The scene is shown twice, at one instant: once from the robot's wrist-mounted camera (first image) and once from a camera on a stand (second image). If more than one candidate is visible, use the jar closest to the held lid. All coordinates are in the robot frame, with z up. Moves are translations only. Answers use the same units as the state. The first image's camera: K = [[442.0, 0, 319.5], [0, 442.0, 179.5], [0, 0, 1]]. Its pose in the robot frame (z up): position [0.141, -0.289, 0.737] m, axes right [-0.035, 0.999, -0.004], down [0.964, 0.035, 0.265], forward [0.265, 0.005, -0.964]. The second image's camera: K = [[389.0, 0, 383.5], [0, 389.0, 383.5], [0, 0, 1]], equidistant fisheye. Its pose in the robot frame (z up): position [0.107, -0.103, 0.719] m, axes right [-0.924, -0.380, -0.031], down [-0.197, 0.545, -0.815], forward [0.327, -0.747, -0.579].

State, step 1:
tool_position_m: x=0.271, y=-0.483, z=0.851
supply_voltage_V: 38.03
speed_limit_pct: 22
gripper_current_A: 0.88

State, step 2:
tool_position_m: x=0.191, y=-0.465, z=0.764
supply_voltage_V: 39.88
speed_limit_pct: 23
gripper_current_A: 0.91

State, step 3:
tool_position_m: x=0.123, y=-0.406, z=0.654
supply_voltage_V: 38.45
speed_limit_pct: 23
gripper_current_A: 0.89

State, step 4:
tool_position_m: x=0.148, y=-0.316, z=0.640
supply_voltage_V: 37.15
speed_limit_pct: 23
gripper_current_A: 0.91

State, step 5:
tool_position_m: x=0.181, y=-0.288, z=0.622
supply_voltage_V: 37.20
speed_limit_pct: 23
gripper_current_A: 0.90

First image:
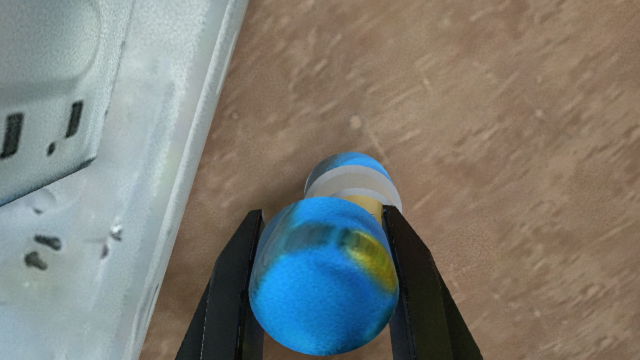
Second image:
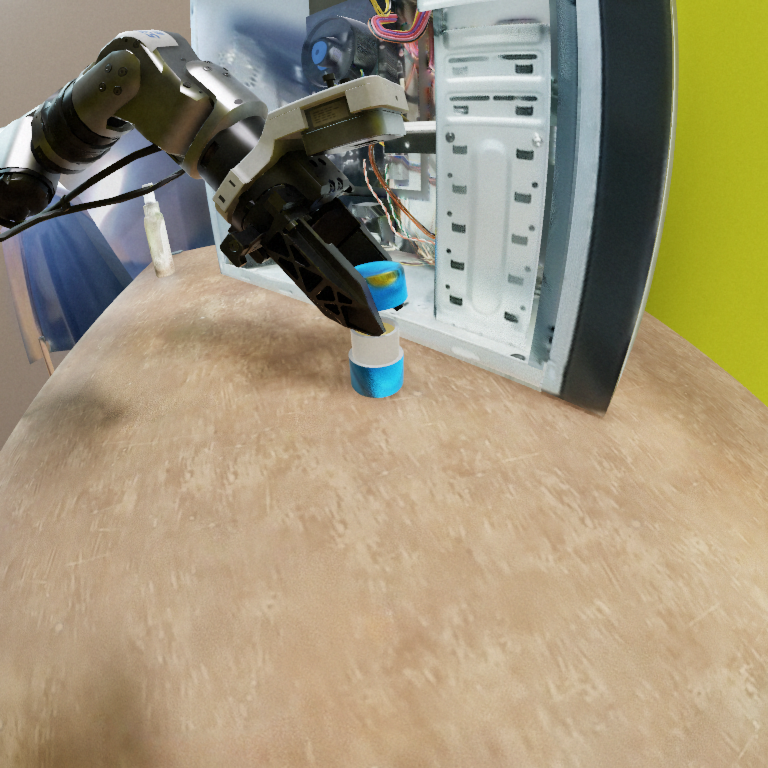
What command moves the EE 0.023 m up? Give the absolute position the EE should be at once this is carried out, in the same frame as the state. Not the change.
x=0.181, y=-0.288, z=0.645

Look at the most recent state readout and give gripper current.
0.90 A
